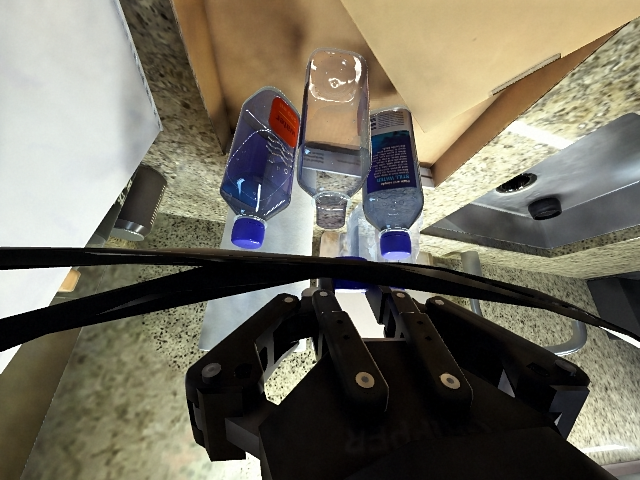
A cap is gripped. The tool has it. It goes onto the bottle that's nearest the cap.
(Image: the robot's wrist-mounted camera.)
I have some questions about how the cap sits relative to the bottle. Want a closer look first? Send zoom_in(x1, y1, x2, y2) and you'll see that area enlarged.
zoom_in(310, 160, 450, 300)
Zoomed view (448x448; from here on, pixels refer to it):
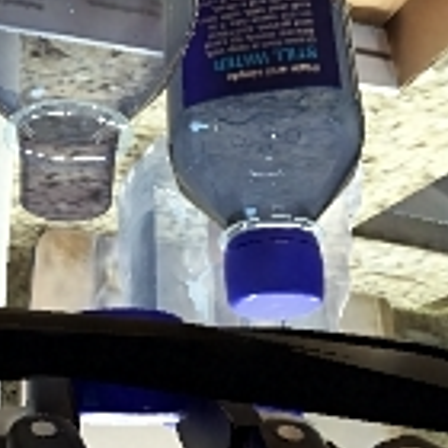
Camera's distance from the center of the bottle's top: 18.3 cm
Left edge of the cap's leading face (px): [56, 321]

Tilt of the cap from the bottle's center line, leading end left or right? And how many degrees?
1° left

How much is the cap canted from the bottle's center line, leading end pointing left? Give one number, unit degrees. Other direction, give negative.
+1

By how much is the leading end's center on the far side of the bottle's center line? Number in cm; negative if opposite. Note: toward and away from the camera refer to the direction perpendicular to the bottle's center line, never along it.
-0.26
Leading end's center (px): [120, 321]
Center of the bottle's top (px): [65, 202]
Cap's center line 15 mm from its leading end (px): [121, 388]
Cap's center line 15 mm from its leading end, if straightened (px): [120, 386]

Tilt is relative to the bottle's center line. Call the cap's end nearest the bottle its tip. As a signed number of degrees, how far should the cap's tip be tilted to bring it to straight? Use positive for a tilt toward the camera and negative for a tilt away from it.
-6°

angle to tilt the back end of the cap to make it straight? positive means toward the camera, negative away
+6°
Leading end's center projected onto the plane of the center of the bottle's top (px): [120, 198]
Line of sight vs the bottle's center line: 63°
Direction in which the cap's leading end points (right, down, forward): [0.02, -0.96, 0.29]
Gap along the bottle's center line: 3.13 cm
